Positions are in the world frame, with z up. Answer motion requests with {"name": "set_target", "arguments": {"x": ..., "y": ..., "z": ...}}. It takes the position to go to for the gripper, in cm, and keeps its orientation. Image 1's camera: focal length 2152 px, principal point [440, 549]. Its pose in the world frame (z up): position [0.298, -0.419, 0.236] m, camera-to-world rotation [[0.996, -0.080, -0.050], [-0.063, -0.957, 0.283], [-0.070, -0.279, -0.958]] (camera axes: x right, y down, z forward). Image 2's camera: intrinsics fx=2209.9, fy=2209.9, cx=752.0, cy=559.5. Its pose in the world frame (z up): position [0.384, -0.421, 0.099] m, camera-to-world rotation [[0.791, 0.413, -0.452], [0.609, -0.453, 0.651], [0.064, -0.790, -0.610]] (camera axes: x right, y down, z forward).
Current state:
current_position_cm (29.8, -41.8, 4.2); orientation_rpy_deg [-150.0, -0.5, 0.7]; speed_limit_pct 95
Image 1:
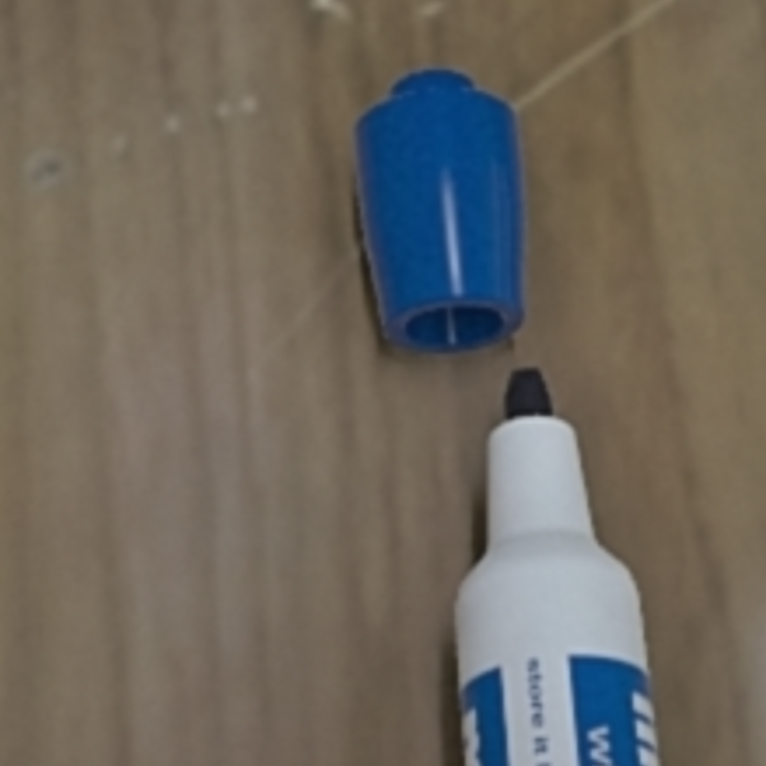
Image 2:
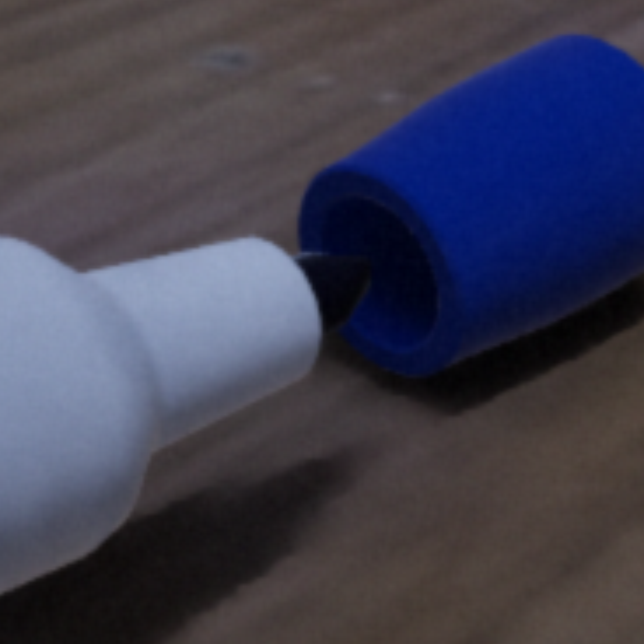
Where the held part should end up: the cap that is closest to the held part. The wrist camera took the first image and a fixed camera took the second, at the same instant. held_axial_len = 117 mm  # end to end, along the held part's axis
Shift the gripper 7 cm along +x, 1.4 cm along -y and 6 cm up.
{"name": "set_target", "arguments": {"x": 36.8, "y": -43.2, "z": 10.2}}
